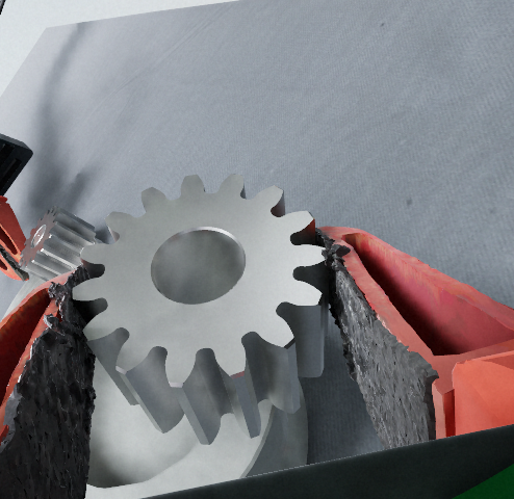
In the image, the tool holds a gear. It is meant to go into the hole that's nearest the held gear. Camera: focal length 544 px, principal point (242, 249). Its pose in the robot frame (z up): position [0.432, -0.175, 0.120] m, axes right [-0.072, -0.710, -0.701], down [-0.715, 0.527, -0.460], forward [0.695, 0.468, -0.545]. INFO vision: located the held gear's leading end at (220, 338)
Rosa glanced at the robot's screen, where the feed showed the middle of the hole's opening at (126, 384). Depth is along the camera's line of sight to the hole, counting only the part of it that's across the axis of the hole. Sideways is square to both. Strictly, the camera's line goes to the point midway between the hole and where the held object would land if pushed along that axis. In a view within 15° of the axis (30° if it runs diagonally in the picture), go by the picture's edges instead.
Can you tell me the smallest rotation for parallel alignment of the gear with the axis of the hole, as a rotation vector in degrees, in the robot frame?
[-3, 1, 0]
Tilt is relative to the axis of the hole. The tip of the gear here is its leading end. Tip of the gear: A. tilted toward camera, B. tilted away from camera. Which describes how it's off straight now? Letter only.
B
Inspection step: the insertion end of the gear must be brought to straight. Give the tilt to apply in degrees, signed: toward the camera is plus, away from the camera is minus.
2°
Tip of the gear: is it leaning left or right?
Left.
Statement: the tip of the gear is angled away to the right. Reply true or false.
false
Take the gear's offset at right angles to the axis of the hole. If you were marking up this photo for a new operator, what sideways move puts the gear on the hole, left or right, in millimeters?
Left, 22.4 mm
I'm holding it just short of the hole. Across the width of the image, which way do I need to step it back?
To the left.
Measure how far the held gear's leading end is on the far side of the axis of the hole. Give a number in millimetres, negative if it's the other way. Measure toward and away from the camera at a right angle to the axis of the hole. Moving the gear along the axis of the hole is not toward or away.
-17.5
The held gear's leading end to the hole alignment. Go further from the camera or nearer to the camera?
further
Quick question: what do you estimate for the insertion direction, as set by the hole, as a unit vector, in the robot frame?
[0.09, 0.57, -0.81]
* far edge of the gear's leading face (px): (172, 268)
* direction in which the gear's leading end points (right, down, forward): [0.11, 0.61, 0.78]
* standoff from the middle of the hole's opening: 25.0 mm
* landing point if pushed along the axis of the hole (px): (240, 389)
